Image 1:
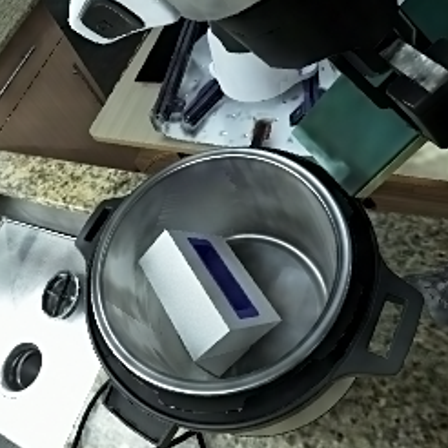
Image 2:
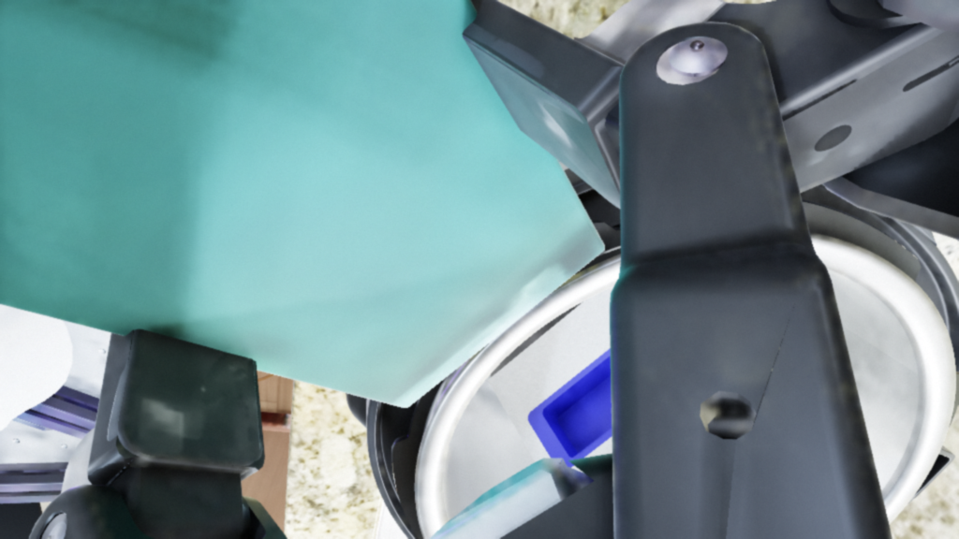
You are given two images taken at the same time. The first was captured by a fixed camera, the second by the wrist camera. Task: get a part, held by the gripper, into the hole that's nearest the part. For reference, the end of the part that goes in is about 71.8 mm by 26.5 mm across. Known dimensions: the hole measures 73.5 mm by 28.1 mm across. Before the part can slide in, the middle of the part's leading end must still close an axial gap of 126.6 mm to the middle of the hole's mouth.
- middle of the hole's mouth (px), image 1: (222, 275)
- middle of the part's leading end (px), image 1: (326, 165)
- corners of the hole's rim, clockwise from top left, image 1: (192, 244), (211, 245), (253, 308), (236, 310)
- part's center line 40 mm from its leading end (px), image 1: (367, 122)
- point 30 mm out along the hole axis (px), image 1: (245, 253)
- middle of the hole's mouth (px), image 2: (612, 389)
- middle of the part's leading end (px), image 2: (481, 299)
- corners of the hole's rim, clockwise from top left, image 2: (540, 411), (652, 321), (693, 364), (570, 459)
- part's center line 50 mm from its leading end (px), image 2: (377, 218)
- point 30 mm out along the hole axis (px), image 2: (594, 373)
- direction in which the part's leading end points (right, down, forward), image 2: [0.43, 0.38, 0.82]
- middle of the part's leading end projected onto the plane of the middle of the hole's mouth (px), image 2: (605, 396)
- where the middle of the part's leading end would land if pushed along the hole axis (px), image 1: (219, 271)

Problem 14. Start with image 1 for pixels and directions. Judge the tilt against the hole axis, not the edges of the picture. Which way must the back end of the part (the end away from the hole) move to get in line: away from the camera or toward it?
Away from the camera

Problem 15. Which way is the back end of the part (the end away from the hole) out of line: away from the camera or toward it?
Toward it

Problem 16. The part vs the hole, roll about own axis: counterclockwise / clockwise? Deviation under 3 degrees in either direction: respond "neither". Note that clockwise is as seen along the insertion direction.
neither

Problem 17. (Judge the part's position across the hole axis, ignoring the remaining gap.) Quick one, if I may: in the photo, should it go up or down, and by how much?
Down, 4.7 mm

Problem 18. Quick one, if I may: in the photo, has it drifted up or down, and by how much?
Up, 4.7 mm

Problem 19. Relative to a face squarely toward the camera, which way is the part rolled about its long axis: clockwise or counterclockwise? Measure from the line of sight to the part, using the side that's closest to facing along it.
clockwise
